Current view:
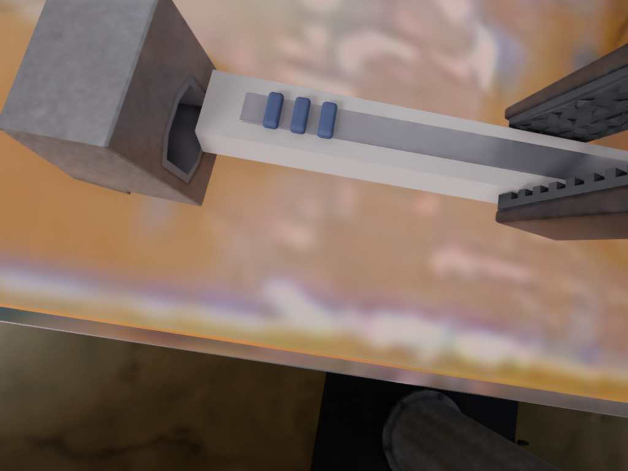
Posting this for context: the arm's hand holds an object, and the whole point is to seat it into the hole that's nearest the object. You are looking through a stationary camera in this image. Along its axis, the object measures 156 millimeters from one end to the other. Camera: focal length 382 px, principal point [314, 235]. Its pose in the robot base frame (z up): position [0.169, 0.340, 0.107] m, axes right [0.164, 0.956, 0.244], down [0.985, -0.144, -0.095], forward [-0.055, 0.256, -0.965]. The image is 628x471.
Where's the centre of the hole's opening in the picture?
[189, 131]

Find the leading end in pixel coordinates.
[207, 111]

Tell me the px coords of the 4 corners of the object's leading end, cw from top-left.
[212, 69], [219, 94], [202, 151], [194, 131]

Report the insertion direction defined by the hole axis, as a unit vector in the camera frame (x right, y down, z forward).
[-0.96, -0.20, 0.19]

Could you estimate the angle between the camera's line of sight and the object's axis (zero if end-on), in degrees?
74 deg

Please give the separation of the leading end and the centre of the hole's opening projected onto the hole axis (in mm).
4.0 mm

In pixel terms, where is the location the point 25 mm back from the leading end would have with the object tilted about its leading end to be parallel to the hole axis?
[296, 124]

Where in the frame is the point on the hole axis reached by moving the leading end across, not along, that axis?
[202, 133]

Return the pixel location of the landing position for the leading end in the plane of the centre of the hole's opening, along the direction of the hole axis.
[194, 109]

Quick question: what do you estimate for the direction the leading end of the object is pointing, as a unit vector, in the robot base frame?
[-0.33, -0.92, -0.20]

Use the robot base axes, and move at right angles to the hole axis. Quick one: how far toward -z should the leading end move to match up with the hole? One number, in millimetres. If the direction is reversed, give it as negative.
0.6

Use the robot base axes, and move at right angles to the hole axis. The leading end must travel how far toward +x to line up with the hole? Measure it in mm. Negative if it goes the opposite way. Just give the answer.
5.8

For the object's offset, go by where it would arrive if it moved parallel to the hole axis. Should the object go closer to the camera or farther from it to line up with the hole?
Closer

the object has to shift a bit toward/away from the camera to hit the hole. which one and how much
toward, 1.8 mm

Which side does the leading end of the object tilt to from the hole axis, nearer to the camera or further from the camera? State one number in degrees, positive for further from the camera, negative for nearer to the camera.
-12

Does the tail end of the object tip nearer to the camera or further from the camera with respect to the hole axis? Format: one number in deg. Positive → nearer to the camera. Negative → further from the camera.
-12

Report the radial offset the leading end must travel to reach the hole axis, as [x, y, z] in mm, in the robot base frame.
[5.8, -2.2, -0.6]

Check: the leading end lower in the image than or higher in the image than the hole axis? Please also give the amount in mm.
Higher, 6.0 mm

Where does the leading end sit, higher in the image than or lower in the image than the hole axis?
Higher

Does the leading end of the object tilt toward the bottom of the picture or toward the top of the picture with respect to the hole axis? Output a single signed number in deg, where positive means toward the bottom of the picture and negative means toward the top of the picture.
-1

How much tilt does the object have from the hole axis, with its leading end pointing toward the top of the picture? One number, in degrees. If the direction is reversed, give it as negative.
1

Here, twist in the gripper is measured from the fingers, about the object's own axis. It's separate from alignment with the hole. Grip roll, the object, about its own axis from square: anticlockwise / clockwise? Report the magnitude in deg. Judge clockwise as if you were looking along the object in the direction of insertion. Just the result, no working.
Clockwise, 8 deg

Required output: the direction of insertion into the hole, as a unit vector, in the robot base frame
[-0.37, -0.84, -0.40]
